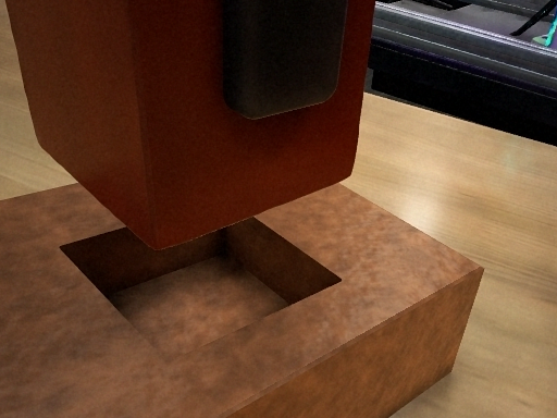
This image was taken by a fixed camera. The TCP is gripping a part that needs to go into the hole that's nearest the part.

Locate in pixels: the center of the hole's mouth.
[202, 263]

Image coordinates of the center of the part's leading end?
[197, 162]

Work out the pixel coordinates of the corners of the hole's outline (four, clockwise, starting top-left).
[57, 246], [226, 197], [343, 280], [167, 363]

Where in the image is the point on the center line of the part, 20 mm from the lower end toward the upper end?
[192, 75]

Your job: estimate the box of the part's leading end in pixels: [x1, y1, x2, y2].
[36, 100, 354, 257]

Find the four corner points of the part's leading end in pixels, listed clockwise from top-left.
[36, 145], [224, 100], [354, 178], [156, 257]

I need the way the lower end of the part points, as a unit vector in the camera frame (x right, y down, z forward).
[-0.11, 0.79, 0.60]

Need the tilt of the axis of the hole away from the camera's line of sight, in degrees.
55

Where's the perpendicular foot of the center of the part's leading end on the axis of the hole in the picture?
[203, 158]

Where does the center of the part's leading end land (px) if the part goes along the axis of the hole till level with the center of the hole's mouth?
[197, 269]

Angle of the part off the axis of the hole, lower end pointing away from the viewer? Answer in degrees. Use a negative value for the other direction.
3

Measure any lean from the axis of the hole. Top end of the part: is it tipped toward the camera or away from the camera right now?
toward

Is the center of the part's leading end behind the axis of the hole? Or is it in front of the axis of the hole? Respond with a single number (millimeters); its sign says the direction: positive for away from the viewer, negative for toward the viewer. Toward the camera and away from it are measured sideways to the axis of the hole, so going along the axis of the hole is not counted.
-2.4

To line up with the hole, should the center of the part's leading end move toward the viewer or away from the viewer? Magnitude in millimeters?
2.4 mm away

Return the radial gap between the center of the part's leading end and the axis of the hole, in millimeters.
2.7
